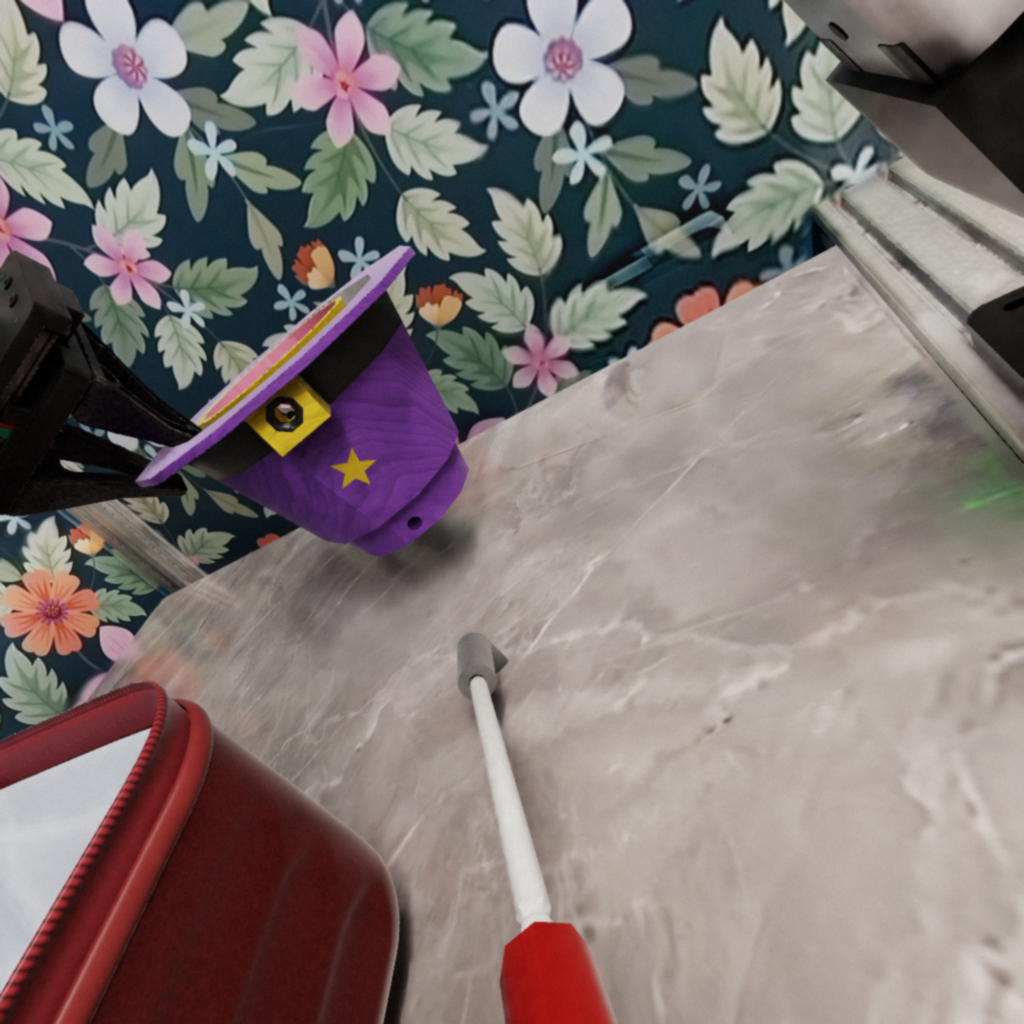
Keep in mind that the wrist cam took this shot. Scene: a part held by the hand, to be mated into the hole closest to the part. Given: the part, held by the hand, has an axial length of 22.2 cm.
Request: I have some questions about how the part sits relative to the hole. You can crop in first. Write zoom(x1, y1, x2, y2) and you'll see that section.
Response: zoom(420, 630, 520, 730)
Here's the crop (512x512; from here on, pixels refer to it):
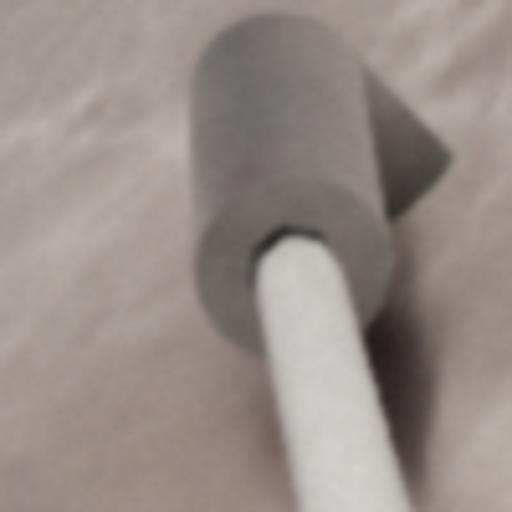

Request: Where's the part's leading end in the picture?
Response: [290, 248]

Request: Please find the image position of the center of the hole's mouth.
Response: [293, 269]

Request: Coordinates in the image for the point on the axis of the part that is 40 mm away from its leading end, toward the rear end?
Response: [335, 434]

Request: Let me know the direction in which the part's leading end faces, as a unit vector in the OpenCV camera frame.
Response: [-0.13, -0.04, 0.99]

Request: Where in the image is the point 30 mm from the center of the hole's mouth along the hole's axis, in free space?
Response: [310, 455]

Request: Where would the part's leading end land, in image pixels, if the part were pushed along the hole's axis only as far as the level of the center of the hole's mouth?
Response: [289, 237]

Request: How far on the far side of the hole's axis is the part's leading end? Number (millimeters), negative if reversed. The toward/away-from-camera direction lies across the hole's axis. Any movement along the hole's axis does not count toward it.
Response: -2.6

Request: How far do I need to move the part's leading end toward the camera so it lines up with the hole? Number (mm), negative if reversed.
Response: -2.6

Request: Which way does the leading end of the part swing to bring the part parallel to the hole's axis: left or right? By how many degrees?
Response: Right, 2.5°

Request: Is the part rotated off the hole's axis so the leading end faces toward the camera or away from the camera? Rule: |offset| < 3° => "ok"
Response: Away

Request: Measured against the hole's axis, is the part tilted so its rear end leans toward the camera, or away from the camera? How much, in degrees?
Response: Toward, 6.5°
